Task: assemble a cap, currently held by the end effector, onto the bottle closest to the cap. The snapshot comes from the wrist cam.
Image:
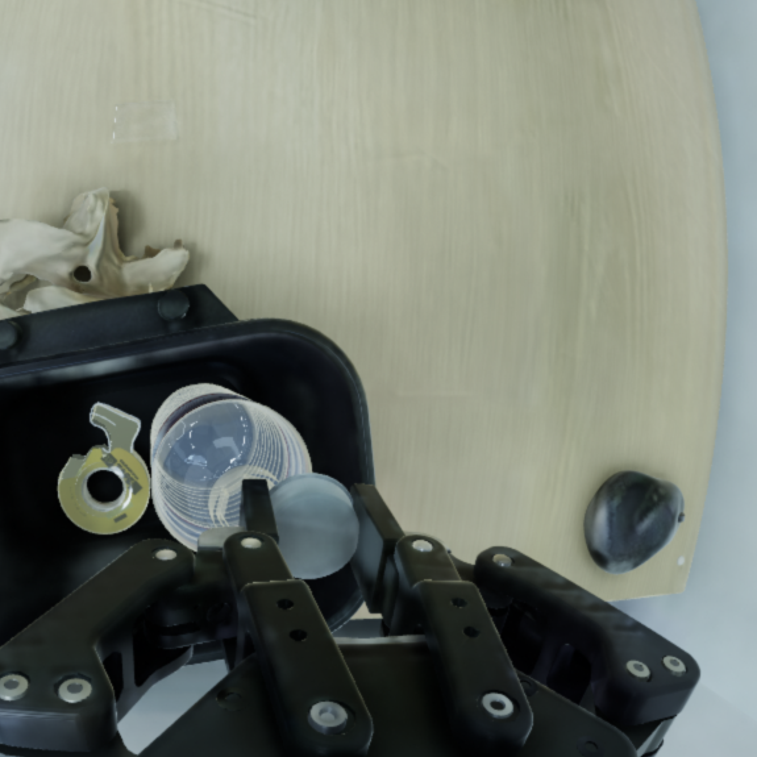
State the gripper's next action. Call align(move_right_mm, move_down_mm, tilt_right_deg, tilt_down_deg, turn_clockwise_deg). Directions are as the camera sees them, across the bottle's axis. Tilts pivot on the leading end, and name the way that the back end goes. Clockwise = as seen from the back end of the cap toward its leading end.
align(-12.9, 2.3, 6, -10, 0)

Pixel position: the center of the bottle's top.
(253, 513)

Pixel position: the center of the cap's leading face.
(306, 519)

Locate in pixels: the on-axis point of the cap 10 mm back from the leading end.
(311, 535)

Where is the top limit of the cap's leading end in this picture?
(309, 472)

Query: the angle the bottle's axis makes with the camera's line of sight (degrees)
18 degrees

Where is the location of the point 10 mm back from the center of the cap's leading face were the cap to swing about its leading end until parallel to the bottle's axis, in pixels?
(315, 529)

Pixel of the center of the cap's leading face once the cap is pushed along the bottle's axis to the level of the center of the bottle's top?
(294, 505)
